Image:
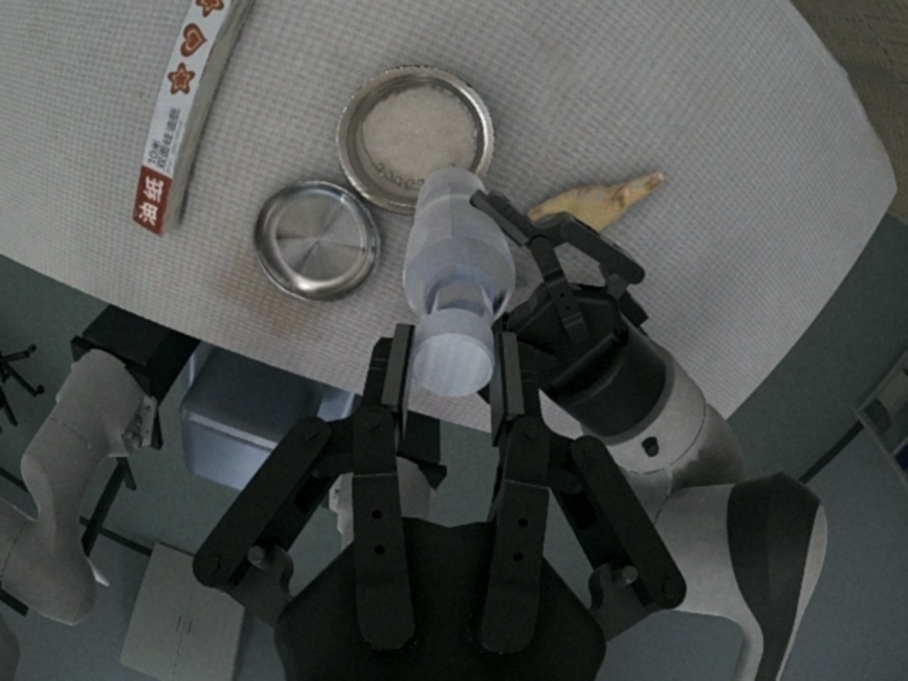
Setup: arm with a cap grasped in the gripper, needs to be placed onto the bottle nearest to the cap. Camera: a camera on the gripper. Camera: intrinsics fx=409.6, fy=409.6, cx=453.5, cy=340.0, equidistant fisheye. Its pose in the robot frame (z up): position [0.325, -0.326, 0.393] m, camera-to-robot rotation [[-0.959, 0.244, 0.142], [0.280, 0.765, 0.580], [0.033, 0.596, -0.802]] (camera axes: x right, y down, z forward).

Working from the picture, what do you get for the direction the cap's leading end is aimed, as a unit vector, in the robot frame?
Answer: [-0.07, -0.03, -1.00]
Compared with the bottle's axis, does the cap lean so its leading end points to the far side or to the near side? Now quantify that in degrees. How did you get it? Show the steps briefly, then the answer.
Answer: If it were straight, the cap would be seen about 37° from end-on
It's seen about 39° from end-on
Its rear end leans 39 - 37 = 2° to the far side, so its leading end points to the near side
Answer: Near side, 2 degrees
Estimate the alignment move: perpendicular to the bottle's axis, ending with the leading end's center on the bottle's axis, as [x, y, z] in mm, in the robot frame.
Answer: [-4.6, -0.7, 0.0]
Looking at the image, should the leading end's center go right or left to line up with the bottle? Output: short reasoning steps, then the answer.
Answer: Leading end at (453, 340), bottle at (463, 322)
Gap along the axis ≈ 9.6 mm
Pushed straight on, it lands at (453, 326)
Its miss has a component of 10.4 px left
Scale that way ≈ 2.42 px/mm
Offset = 10.4 / 2.42 = 4.3 mm
Answer: Right
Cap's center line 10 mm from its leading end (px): (453, 357)
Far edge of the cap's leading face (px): (456, 369)
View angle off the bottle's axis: 34 degrees
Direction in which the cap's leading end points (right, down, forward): [0.03, -0.63, 0.77]
